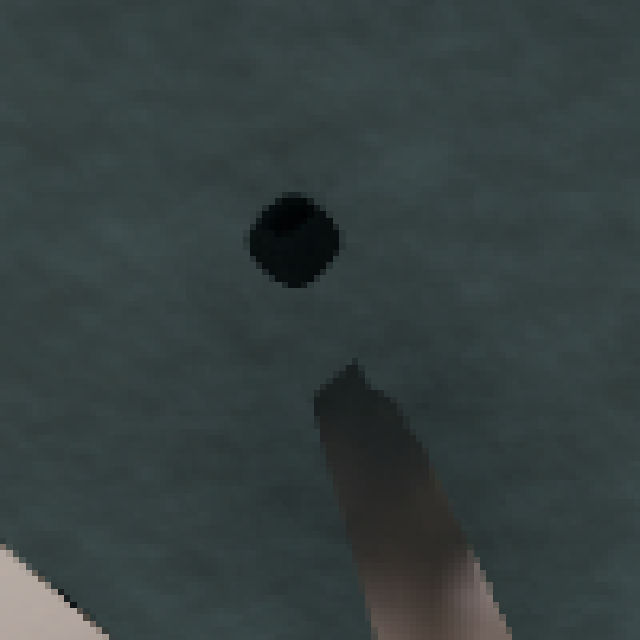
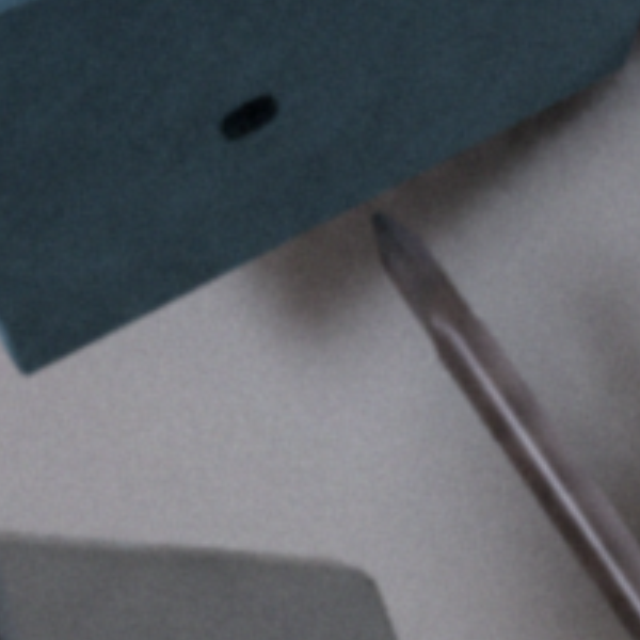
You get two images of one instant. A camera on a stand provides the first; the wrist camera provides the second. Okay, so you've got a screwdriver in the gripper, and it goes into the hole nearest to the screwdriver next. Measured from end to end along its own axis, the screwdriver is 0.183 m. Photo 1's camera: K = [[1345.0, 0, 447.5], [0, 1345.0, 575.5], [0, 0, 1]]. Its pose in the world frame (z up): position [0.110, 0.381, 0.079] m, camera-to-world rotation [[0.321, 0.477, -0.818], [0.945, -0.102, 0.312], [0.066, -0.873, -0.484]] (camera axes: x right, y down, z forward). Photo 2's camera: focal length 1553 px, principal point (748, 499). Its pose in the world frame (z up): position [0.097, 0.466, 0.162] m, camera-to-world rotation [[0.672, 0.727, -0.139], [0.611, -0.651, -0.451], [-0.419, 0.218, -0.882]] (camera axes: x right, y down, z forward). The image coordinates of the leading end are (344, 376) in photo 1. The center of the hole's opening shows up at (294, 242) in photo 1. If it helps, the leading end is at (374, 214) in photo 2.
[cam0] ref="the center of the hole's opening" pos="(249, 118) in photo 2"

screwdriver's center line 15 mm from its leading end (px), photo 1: (383, 480)
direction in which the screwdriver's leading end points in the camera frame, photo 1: [-0.19, -0.47, 0.86]
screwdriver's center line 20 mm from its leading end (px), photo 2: (502, 398)
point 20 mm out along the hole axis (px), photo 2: (378, 305)
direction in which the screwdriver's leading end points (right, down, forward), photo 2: [-0.58, -0.81, 0.10]
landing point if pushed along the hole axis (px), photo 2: (297, 103)
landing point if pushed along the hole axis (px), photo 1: (323, 309)
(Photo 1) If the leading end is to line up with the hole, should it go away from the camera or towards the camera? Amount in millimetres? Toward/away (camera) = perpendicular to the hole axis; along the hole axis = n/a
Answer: 4.9 mm towards
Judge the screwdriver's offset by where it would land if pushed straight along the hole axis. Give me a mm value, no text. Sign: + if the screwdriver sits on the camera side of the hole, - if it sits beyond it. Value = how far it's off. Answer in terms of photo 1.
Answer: -4.9
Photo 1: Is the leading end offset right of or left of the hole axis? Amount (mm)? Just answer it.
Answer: 0.5 mm right
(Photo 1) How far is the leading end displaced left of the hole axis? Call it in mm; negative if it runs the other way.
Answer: -0.5
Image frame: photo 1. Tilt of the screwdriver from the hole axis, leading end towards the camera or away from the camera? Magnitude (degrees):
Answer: 0.9° away
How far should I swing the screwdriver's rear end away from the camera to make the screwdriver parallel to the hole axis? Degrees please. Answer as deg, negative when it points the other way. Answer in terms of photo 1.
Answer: 0.9
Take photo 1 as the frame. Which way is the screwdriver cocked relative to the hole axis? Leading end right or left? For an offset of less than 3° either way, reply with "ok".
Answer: ok
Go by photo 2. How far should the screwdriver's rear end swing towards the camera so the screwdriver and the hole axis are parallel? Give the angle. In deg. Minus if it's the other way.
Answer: -1.4
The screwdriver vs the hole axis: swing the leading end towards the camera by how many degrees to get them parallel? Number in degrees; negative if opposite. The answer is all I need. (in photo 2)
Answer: 1.4
